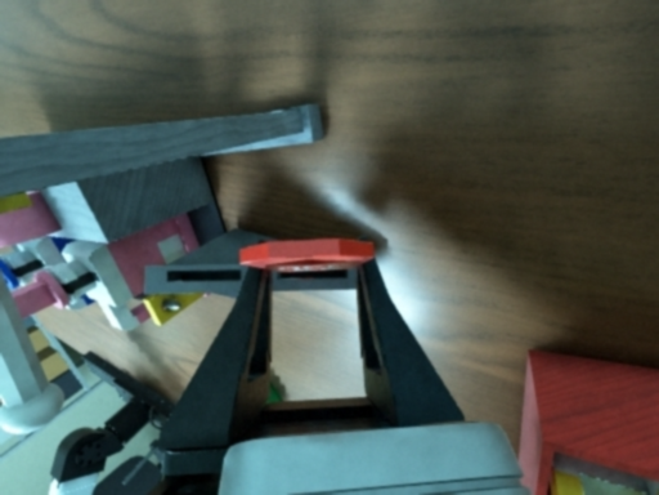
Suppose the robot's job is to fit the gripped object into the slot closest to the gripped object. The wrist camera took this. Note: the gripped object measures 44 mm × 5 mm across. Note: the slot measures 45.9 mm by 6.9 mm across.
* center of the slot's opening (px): [312, 273]
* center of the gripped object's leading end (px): [316, 266]
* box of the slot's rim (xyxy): [276, 267, 347, 279]
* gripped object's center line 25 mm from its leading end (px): [314, 263]
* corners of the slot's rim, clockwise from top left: [276, 269], [347, 267], [347, 278], [276, 279]
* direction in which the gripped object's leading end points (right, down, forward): [-0.01, 0.12, 0.99]
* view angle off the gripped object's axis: 4 degrees
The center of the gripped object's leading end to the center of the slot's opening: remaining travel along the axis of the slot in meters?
Unclear from nearly end-on: roughly 0.0000 to 0.0100 m. A side view would help.
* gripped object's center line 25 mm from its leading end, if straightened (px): [316, 266]
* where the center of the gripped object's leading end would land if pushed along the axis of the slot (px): [316, 266]
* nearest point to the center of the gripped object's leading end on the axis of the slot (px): [312, 274]
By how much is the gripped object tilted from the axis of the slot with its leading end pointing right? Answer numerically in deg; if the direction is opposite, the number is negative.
3
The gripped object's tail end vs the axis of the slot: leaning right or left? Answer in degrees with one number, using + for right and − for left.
-3
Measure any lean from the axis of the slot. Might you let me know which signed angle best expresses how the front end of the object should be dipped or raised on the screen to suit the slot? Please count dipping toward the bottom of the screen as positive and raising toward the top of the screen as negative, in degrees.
-3°
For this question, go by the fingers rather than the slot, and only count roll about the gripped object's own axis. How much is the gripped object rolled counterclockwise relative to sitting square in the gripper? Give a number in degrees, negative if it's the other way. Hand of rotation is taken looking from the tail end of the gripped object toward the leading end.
1
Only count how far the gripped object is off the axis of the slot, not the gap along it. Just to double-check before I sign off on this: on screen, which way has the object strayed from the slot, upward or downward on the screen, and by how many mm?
Upward, 4.7 mm
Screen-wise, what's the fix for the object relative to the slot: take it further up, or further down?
Take it further down on the screen.
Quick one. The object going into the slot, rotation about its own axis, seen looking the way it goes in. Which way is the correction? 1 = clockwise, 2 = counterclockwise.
1
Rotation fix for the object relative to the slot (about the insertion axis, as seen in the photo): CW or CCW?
CW
